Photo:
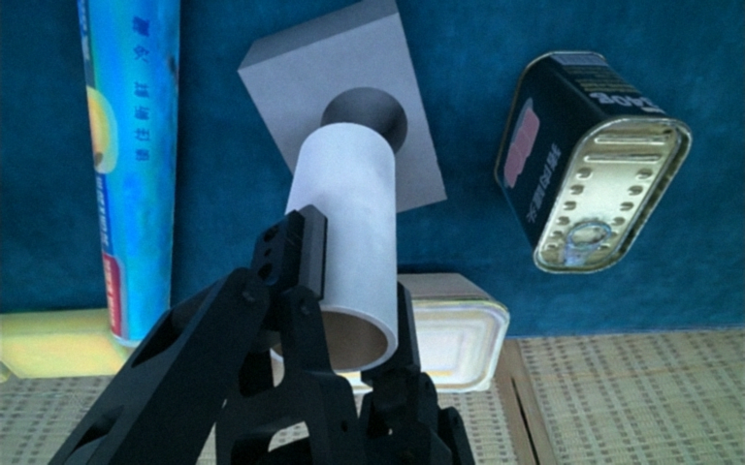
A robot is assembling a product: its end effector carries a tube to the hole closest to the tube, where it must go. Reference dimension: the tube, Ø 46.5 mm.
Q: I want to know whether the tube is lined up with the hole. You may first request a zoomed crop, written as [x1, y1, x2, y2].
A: [200, 0, 570, 370]
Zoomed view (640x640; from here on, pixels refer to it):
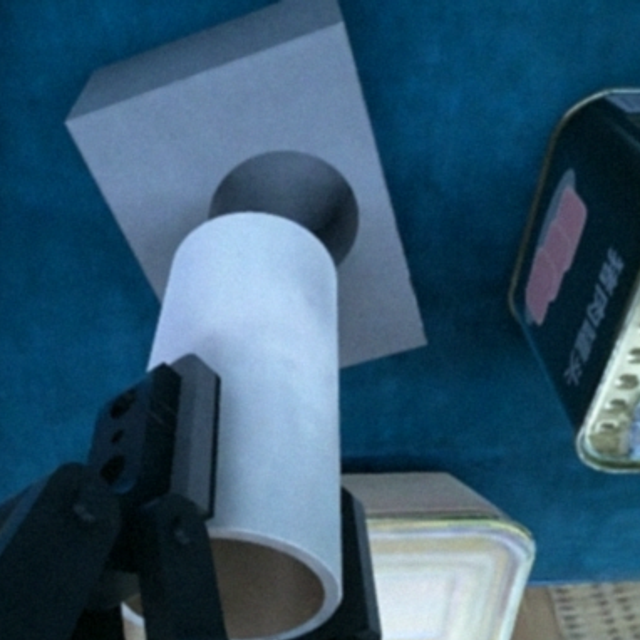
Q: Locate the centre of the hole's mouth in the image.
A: (283, 223)
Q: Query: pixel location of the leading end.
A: (254, 283)
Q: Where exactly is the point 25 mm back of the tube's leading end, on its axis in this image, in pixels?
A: (247, 343)
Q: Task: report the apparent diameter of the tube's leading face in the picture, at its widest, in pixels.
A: 165
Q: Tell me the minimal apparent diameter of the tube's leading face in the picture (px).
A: 130
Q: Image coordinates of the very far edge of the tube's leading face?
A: (256, 344)
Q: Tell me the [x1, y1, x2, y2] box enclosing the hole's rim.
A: [208, 150, 359, 287]
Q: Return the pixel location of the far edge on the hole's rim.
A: (283, 288)
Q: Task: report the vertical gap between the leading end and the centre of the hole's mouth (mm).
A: 32.8
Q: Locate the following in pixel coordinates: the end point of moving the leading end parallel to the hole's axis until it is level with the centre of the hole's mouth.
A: (255, 228)
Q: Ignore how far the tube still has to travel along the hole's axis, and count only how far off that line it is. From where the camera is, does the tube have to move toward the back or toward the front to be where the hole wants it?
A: front
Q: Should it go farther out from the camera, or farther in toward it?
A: Farther in toward the camera, 1.7 mm.
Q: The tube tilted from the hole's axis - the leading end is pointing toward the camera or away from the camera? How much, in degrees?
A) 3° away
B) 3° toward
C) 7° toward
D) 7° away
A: C
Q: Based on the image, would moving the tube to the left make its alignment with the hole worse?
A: Yes
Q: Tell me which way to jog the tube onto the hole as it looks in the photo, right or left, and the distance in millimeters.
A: Right, 9.0 millimeters
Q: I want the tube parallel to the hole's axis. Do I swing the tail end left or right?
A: right
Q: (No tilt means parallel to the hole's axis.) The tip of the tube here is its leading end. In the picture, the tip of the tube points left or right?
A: right
